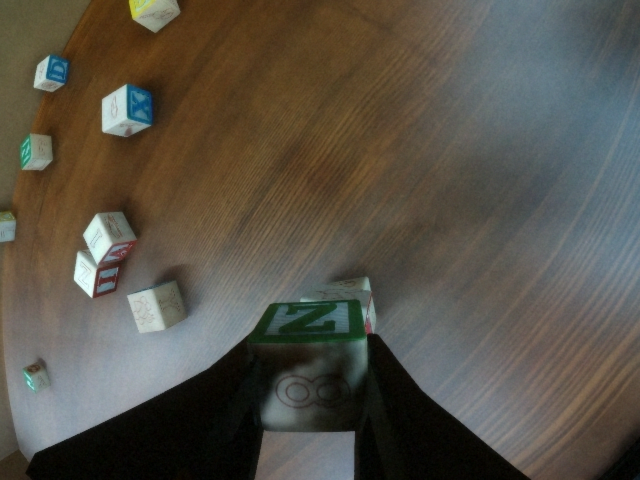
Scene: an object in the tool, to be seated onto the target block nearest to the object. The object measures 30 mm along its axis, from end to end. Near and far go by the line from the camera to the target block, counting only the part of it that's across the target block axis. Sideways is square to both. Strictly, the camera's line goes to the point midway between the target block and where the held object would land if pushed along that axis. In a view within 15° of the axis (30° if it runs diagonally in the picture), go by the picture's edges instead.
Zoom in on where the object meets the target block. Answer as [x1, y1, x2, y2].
[130, 170, 390, 430]
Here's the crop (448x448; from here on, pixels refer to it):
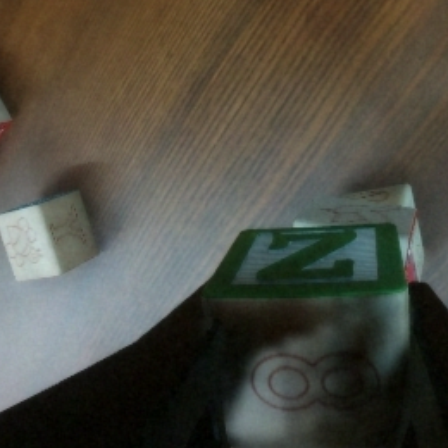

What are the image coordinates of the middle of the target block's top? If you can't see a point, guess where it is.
(344, 282)

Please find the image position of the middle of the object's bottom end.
(323, 295)

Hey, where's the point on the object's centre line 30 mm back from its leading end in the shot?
(309, 381)

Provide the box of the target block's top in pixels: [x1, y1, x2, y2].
[283, 219, 410, 340]

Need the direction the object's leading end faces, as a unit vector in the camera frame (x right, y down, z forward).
[0.06, -0.14, 0.99]

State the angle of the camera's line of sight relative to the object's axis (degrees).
26.7°

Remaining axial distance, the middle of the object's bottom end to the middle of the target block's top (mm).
31.6 mm

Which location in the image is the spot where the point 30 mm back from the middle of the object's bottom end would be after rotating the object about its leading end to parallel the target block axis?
(278, 373)

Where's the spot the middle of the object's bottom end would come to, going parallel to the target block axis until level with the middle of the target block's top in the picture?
(351, 245)

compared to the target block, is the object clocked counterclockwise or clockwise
counterclockwise

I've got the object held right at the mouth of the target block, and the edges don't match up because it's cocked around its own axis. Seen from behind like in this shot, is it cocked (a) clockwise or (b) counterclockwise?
b

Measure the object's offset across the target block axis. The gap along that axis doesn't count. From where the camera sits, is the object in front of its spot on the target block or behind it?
in front

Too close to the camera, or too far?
Too close.

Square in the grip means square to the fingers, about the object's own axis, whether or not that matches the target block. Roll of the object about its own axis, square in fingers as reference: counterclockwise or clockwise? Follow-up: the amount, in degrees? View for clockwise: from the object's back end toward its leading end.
Counterclockwise, 9.0°

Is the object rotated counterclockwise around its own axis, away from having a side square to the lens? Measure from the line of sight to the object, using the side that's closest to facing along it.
Yes

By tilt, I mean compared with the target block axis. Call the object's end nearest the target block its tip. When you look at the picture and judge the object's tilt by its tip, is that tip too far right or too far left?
The tip is too far left.

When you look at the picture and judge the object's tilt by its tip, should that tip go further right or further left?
The tip should go further right.
